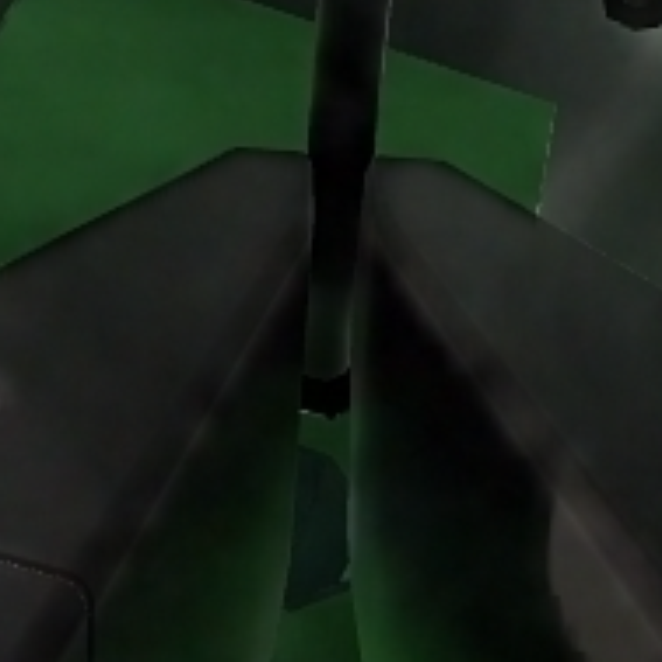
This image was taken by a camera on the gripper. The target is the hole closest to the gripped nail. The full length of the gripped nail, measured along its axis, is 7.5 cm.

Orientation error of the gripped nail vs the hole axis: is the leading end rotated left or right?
Right
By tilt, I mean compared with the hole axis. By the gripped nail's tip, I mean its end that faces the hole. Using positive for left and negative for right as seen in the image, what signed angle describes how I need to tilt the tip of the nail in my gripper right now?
8.1°
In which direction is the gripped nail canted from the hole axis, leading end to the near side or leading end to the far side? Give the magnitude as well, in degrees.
Far side, 13.2 degrees
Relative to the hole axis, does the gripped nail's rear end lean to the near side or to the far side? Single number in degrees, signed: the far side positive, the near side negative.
-13.2
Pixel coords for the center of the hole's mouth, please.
(272, 516)
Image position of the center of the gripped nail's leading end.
(320, 371)
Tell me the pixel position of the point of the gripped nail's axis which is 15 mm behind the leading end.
(336, 201)
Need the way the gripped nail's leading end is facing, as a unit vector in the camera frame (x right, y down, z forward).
[0.00, 0.73, 0.68]
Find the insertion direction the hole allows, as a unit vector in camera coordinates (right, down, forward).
[-0.21, 0.82, 0.54]
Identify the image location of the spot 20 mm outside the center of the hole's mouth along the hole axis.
(362, 271)
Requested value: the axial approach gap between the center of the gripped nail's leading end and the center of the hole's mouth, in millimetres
12.2 mm
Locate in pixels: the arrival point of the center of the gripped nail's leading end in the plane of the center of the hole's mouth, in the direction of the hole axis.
(268, 514)
